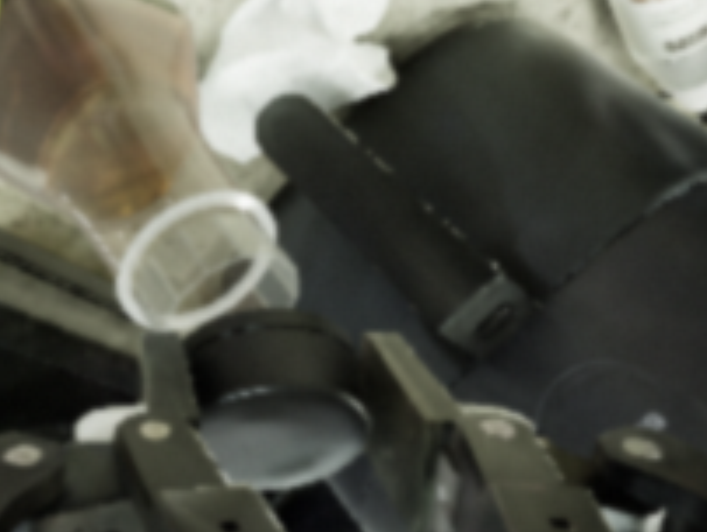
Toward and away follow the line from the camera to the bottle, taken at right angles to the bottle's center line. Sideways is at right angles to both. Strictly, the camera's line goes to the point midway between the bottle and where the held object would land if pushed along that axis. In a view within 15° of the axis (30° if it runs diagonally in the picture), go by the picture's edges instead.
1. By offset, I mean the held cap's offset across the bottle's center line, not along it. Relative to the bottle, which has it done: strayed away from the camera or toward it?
away
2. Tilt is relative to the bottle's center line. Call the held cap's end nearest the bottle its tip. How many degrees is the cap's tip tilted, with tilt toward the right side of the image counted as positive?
21°
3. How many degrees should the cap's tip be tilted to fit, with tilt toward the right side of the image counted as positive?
-21°
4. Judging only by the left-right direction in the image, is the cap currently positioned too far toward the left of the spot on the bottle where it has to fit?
Yes
